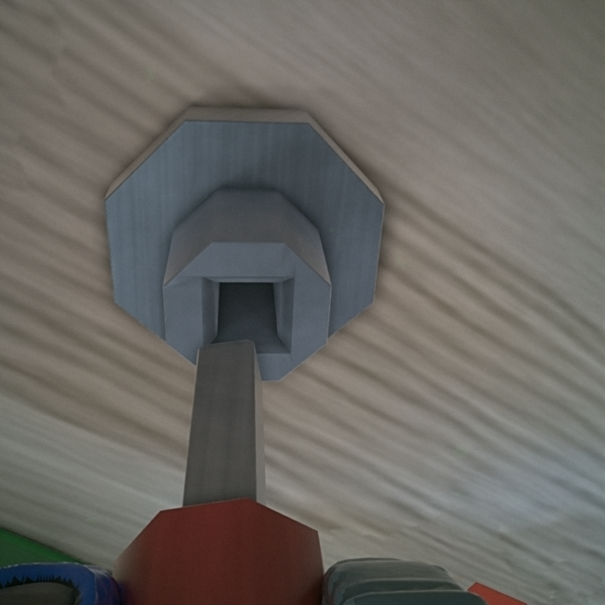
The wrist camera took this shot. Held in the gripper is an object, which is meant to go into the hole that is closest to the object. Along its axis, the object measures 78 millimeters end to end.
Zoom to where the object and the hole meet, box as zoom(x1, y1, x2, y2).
zoom(50, 220, 360, 530)
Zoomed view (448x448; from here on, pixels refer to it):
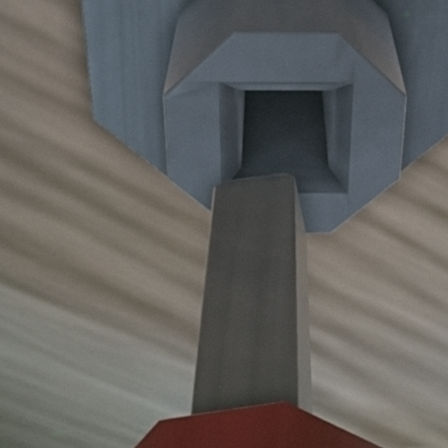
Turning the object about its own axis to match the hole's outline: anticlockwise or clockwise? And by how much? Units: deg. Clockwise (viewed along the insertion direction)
clockwise, 10°
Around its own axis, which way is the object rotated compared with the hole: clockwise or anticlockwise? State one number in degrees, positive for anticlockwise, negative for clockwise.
+10
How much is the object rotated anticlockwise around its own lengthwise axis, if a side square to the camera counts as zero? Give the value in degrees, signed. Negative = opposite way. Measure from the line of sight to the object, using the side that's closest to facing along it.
+12
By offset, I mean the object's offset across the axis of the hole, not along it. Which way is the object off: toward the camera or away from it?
Away from the camera, 2.6 mm.
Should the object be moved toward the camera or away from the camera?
toward the camera
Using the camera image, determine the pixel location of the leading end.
(261, 200)
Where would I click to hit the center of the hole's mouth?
(285, 139)
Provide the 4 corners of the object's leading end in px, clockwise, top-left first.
(216, 175), (291, 164), (303, 224), (231, 234)
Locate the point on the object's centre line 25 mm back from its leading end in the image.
(255, 396)
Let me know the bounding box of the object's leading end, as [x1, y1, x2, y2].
[216, 164, 303, 234]
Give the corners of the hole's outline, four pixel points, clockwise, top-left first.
(224, 86), (347, 87), (342, 188), (226, 188)
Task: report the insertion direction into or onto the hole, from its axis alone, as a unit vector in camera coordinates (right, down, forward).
[-0.08, -0.51, 0.86]
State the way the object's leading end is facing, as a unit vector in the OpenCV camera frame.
[-0.07, -0.52, 0.85]
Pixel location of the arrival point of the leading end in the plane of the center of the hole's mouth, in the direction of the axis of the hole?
(261, 161)
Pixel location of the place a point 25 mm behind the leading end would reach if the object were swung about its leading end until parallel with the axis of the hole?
(258, 393)
